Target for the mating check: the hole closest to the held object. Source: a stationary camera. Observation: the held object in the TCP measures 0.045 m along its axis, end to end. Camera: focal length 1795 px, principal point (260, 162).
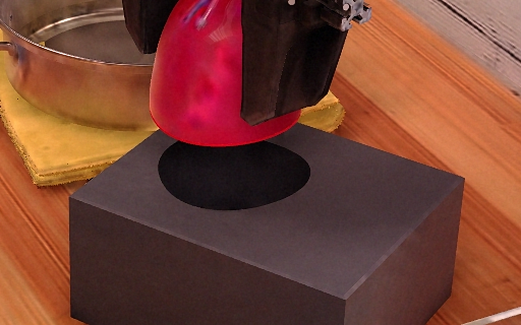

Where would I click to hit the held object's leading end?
(224, 109)
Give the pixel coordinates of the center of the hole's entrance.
(232, 170)
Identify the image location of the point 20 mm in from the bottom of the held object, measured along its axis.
(226, 46)
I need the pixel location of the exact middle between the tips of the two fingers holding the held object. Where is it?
(223, 73)
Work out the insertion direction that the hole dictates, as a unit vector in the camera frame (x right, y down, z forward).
[-0.04, 0.85, 0.52]
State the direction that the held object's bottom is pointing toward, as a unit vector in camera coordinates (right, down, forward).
[-0.04, 0.85, 0.52]
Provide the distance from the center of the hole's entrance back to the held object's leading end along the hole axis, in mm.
18 mm
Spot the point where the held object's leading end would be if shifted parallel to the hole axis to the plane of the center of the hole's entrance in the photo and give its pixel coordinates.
(222, 162)
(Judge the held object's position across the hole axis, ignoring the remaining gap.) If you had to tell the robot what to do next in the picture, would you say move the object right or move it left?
I'd say move it right.
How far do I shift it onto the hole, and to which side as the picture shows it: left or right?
3 mm to the right
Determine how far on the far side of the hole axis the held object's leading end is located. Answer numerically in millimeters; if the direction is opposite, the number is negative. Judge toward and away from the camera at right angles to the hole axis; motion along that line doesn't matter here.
4
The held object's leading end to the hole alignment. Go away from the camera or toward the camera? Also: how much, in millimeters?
toward, 4 mm
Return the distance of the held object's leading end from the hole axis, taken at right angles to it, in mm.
5 mm
